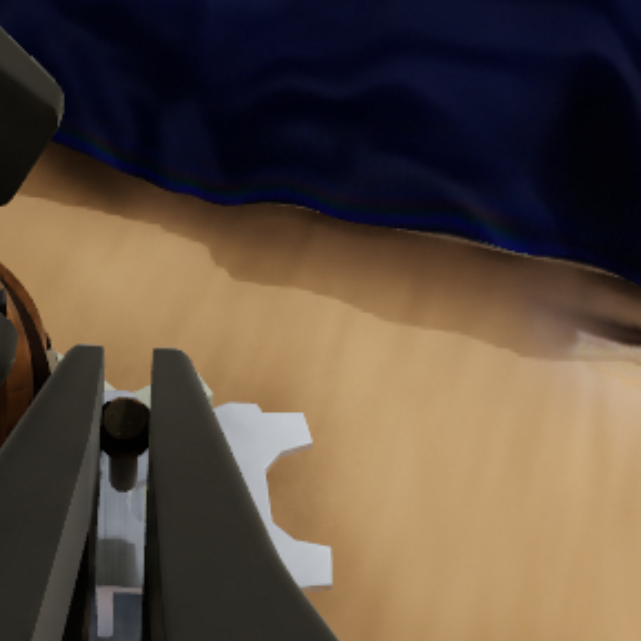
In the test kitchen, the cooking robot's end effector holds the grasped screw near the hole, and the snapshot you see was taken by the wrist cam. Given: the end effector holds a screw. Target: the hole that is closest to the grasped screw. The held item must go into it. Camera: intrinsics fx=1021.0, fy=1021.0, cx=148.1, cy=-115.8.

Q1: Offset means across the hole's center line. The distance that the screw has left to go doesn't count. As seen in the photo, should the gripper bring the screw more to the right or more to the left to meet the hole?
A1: It should bring it more to the right.
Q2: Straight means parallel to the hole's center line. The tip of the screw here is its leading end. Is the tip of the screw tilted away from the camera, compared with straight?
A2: No
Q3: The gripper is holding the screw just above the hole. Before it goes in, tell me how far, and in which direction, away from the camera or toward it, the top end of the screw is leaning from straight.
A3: 6 degrees, away from the camera
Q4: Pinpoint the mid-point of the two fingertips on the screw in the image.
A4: (127, 399)
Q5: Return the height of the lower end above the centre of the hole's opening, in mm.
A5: 7.7 mm
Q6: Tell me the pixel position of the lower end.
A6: (123, 480)
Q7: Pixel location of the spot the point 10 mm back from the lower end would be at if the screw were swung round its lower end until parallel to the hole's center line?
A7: (122, 428)
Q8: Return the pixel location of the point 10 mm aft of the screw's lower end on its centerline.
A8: (124, 417)
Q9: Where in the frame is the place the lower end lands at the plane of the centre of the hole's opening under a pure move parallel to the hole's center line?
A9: (123, 517)
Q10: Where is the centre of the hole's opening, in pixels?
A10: (150, 500)
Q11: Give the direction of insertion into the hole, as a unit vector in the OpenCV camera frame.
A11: [-0.01, 0.81, 0.58]
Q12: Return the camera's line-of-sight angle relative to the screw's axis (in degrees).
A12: 30 deg
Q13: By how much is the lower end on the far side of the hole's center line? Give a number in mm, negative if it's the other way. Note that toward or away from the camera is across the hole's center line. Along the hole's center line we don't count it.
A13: -1.5
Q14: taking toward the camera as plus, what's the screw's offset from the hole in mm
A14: +1.5 mm
